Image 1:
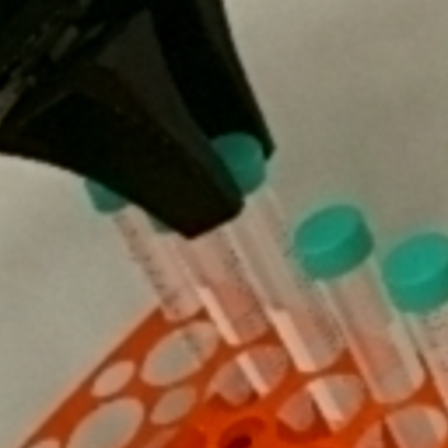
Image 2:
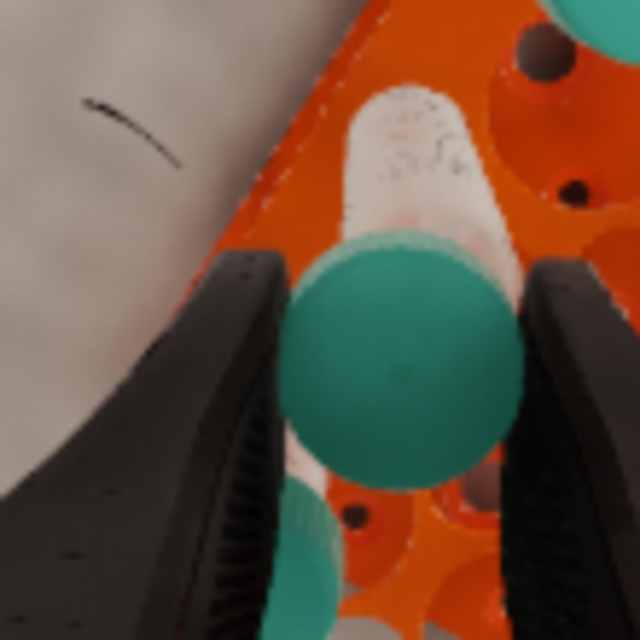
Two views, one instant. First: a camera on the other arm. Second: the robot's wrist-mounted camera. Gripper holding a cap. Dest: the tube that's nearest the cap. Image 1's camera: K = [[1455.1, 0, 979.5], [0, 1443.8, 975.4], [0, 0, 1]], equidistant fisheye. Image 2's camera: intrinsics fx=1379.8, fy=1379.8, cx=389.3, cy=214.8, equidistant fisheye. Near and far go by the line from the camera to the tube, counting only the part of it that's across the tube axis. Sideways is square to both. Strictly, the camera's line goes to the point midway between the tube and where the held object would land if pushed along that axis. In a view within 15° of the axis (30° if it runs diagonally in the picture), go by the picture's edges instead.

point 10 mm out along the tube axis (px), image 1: (234, 179)
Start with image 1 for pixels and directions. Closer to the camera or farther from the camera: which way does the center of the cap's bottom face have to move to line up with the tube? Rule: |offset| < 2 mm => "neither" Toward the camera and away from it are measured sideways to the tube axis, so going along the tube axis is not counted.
closer
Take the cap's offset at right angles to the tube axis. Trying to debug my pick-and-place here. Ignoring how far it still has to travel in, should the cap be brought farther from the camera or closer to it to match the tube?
Closer
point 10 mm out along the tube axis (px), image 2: (436, 326)
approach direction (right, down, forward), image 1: [0.02, 0.36, 0.93]
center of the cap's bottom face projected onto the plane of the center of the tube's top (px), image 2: (396, 320)
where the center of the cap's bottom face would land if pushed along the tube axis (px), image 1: (241, 201)
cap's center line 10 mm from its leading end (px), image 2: (399, 372)
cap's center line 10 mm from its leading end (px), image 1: (224, 154)
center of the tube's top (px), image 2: (430, 289)
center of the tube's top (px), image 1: (247, 205)
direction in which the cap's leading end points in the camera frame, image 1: [-0.16, 0.38, 0.91]
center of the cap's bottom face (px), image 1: (231, 181)
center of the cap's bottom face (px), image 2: (398, 349)
